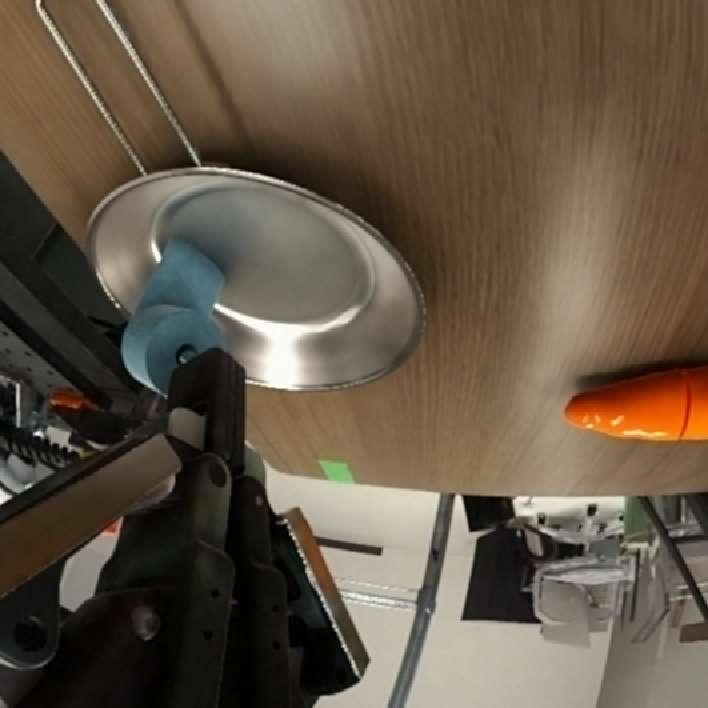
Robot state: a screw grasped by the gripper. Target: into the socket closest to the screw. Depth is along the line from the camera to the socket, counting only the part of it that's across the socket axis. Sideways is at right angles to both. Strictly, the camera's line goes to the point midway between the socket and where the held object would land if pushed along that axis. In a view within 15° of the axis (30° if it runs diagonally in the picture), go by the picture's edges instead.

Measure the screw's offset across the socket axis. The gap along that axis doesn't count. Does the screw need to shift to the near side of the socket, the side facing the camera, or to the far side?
far
